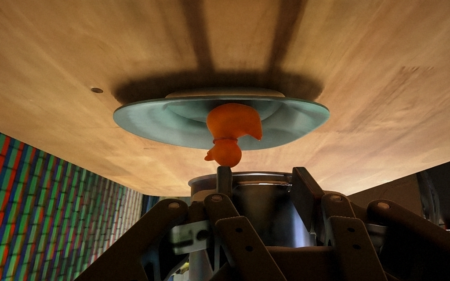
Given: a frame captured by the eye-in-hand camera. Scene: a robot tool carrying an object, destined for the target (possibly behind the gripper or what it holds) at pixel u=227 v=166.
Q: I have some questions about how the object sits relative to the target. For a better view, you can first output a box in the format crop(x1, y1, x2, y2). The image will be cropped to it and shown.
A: crop(150, 81, 350, 281)
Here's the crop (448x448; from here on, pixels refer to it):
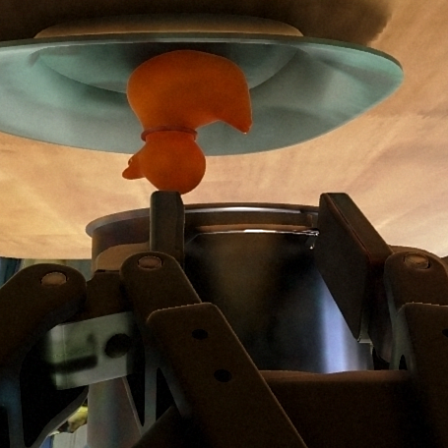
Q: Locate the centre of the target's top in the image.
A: (175, 191)
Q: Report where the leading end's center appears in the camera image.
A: (223, 228)
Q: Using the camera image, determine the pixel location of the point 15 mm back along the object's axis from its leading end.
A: (225, 271)
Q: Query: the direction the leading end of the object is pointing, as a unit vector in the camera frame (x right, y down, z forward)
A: [-0.01, -0.95, 0.30]
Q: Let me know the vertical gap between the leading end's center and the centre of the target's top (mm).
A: 15.2
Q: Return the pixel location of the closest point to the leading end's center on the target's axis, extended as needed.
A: (175, 232)
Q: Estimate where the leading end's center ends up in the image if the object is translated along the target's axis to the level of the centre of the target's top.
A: (222, 185)
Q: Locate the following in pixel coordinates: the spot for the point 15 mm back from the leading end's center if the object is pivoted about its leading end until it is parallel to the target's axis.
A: (224, 271)
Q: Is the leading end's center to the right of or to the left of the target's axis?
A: Right
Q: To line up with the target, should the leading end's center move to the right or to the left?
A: Left
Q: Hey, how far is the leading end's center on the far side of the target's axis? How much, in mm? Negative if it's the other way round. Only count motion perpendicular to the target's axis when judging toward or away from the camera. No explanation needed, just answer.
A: -8.9
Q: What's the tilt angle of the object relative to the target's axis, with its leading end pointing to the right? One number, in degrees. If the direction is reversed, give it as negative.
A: 0
